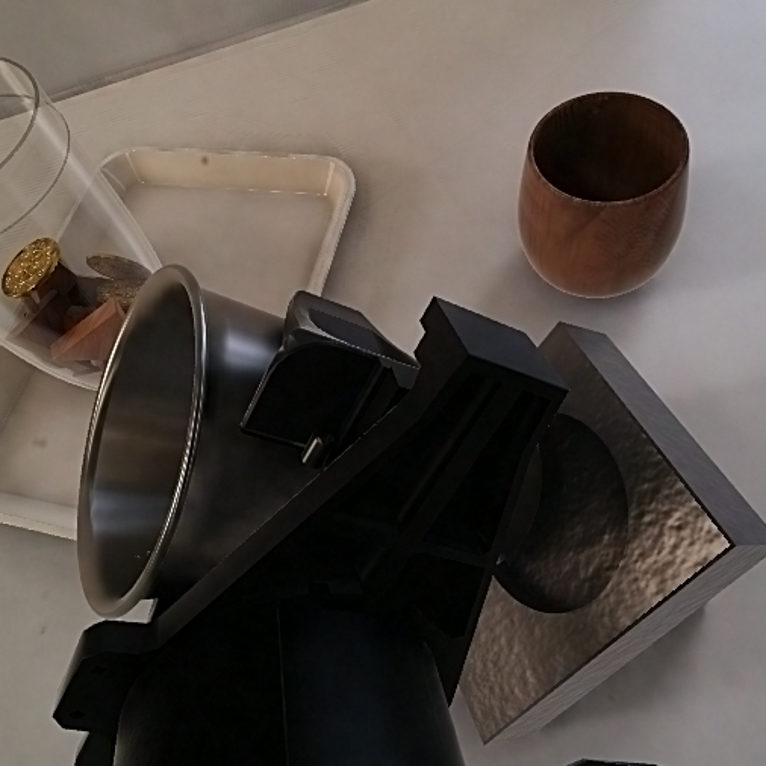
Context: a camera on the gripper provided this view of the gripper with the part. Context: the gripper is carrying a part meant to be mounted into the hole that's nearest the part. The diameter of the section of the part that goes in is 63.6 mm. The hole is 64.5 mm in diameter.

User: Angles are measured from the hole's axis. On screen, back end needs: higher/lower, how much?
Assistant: Lower, 3.2°

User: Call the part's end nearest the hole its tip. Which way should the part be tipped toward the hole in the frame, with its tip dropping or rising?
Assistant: rising

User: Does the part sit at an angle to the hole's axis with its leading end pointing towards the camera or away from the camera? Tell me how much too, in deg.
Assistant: 1.1 degrees towards

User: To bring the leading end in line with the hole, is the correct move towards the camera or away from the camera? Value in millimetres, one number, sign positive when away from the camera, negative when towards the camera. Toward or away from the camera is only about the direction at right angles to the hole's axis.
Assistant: -27

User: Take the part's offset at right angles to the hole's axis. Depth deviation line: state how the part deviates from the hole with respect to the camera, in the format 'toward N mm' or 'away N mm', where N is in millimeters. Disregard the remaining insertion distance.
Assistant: away 27 mm
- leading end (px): (478,478)
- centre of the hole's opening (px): (542,509)
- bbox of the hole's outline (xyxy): [474, 411, 628, 613]
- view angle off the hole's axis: 40.2 degrees
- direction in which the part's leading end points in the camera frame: [0.80, 0.21, 0.57]
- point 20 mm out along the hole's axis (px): (500,508)
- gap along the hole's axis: 3 mm
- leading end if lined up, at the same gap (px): (536,508)
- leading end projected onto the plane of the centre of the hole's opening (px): (484,479)
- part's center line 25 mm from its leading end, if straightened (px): (426,475)
